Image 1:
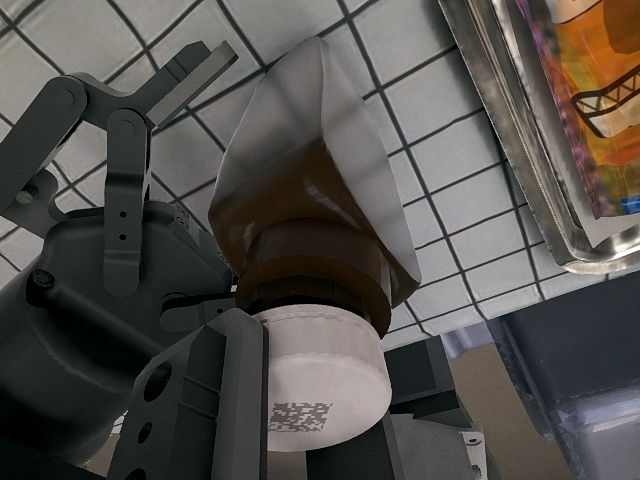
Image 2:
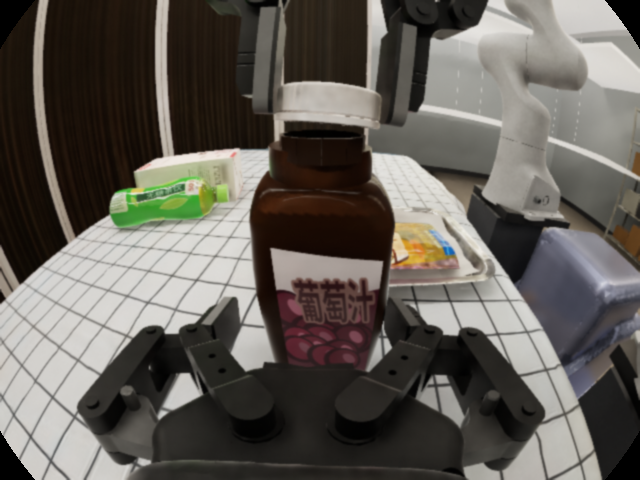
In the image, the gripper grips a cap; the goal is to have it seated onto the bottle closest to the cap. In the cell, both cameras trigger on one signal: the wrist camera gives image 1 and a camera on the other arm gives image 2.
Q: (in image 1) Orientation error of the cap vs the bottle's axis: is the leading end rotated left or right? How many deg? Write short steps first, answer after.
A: Leading end at (299, 359)
10 mm back along its center line: (302, 399)
If it were straight, that would be at (297, 399)
The difference has a component of 5.0 px right
At about 4.68 px/mm, that's 5.0 / 4.68 = 1.1 mm
Its back end leans asin(1.1 / 10) = 6° that way, so its leading end points left
Final answer: Left, 6°
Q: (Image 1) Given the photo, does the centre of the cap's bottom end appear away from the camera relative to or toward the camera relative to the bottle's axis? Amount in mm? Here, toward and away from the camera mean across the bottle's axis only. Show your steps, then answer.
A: Image 1: leading end at (299, 359), bottle at (301, 338)
Image 2: leading end at (327, 123), bottle at (322, 133)
Let g be the gap along the axis, d the offset away from image 1's camera, and s the offset to the right in image 1
s ≈ -0.3 mm
In image 1 it looks 4.7 mm out along the axis: 0.8 g + 0.61 d = 4.7
In image 2 it looks 3.9 mm out along the axis: 0.99 g - 0.07 d + 0.09 s = 3.9
Solving: g = 4.1 mm, d = 2.3 mm
Final answer: Away, 2.3 mm
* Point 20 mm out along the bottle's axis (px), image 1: (298, 421)
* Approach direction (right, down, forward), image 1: [0.00, -0.62, 0.78]
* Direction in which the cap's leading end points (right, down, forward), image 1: [-0.11, -0.63, 0.77]
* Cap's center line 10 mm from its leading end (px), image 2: (329, 97)
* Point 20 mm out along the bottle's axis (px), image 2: (323, 82)
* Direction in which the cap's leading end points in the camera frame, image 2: [-0.08, 0.90, 0.43]
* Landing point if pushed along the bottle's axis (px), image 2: (326, 134)
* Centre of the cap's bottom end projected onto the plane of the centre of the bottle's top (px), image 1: (300, 345)
